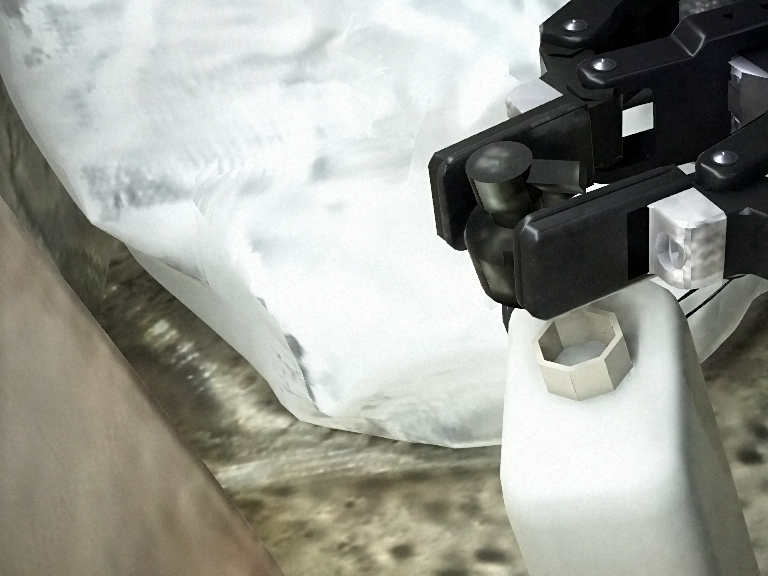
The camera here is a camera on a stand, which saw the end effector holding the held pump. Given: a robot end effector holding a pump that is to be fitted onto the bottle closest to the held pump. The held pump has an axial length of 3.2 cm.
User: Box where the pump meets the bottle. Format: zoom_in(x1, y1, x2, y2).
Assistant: zoom_in(420, 140, 720, 440)
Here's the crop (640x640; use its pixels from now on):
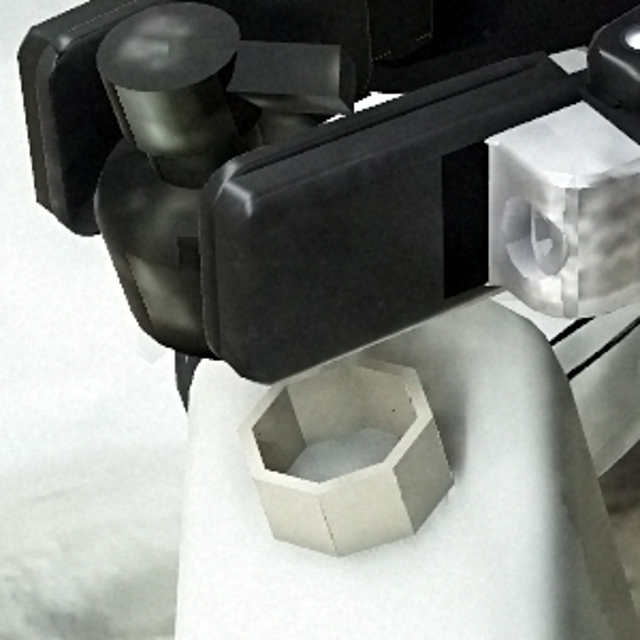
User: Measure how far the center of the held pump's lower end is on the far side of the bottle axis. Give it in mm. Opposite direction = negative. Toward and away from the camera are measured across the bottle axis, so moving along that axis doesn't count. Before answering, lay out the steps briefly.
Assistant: Bottom at [254, 283], bottle at [333, 423]
Gap along the axis ≈ 13.0 mm
Pushed straight on, it lands at [287, 380]
Its miss has a component of 54.6 px away from the camera
Scale that way ≈ 6.56 px/mm
Offset = 54.6 / 6.56 = 8.3 mm
Final answer: 8.3
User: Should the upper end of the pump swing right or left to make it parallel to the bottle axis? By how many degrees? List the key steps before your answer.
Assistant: Bottom at [254, 283]
30 mm back along its center line: [167, 50]
If it were straight, that would be at [174, 48]
The difference has a component of 6.8 px left
At about 10.65 px/mm, that's 6.8 / 10.65 = 0.6 mm
Its upper end leans asin(0.6 / 30) = 1° that way, so its bottom points right
Final answer: Right, 1°
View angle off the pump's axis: 51°
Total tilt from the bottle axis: 1°
